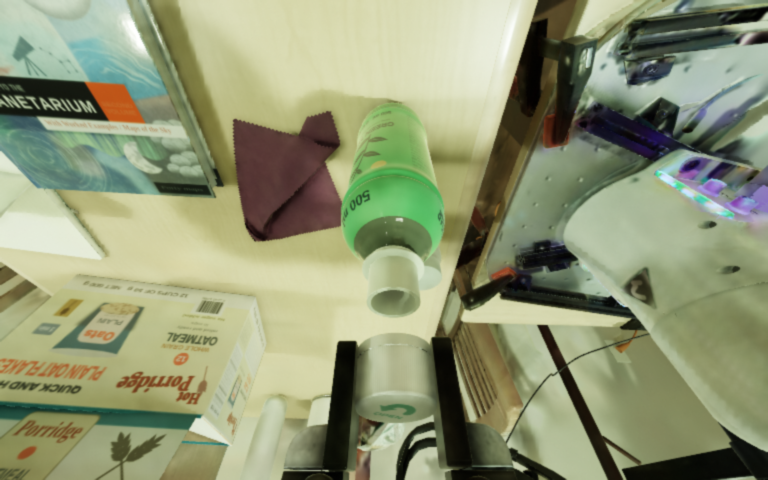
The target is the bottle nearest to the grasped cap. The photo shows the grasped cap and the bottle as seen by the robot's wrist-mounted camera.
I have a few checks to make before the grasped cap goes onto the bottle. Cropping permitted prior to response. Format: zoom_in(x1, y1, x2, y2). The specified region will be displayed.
zoom_in(280, 250, 460, 430)
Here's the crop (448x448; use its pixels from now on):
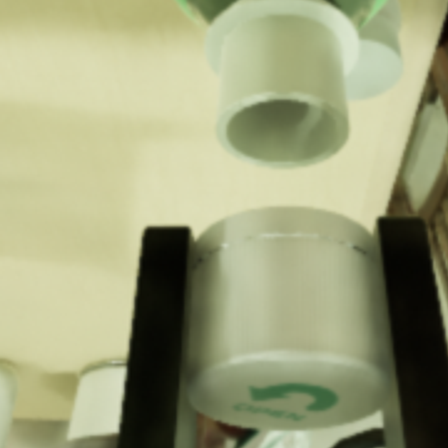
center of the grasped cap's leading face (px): (285, 255)
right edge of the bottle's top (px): (350, 134)
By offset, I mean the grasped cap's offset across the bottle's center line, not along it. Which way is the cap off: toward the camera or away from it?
Away from the camera, 2.4 mm.
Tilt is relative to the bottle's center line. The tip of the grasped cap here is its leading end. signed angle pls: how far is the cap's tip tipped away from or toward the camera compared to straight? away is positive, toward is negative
+3.4°
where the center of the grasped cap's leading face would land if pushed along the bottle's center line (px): (284, 141)
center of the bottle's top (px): (282, 134)
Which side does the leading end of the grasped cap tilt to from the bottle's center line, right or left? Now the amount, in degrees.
left, 1.0 degrees
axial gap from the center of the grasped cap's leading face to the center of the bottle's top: 0.0217 m
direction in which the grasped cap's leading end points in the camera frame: [0.00, -0.63, 0.77]
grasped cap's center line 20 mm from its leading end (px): (289, 393)
